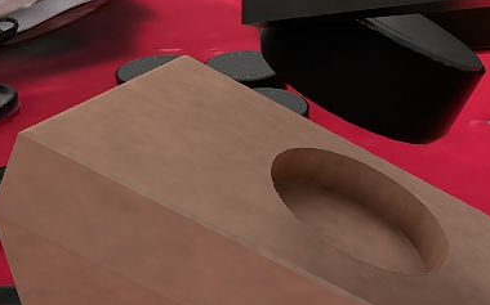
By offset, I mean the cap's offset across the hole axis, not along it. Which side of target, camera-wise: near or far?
Near.

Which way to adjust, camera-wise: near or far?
Far.

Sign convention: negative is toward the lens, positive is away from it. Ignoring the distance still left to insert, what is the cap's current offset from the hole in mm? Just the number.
-6

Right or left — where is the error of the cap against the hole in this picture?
Left
